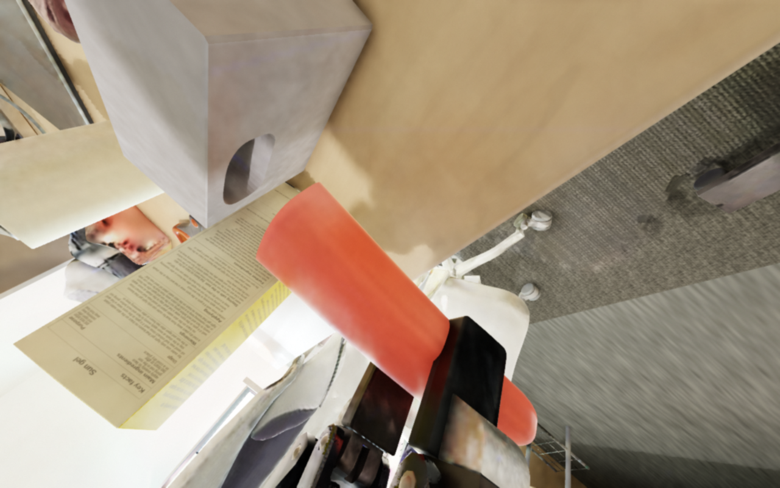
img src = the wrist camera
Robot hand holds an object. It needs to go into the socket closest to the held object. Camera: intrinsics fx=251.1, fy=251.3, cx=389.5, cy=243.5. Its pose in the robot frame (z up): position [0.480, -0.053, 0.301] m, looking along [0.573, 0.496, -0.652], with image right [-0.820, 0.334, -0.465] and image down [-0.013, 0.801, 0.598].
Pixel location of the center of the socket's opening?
(247, 173)
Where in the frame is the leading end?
(284, 224)
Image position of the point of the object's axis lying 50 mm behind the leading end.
(390, 323)
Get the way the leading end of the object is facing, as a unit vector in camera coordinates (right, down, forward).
[-0.70, -0.70, -0.15]
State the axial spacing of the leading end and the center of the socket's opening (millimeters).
30 mm
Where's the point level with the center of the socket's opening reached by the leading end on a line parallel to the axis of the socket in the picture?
(211, 155)
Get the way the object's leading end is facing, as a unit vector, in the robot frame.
[0.50, -0.87, 0.00]
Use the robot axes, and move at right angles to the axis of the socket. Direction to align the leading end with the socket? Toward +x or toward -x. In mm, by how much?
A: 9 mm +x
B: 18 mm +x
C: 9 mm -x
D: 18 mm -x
B
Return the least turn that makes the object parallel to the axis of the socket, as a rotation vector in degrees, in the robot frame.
[0, 0, 0]
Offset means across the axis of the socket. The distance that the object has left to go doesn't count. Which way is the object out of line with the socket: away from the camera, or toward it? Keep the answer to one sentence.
It is out of line toward the camera.
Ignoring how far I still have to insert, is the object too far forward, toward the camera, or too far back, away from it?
It's too far forward.
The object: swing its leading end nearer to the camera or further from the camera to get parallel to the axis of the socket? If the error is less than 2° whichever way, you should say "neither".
neither
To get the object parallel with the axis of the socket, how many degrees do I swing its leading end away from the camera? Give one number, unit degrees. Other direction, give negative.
0
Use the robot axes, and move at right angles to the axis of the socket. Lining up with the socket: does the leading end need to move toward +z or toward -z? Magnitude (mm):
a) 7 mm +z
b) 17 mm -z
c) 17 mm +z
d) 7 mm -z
b
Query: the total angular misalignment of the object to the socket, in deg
0°
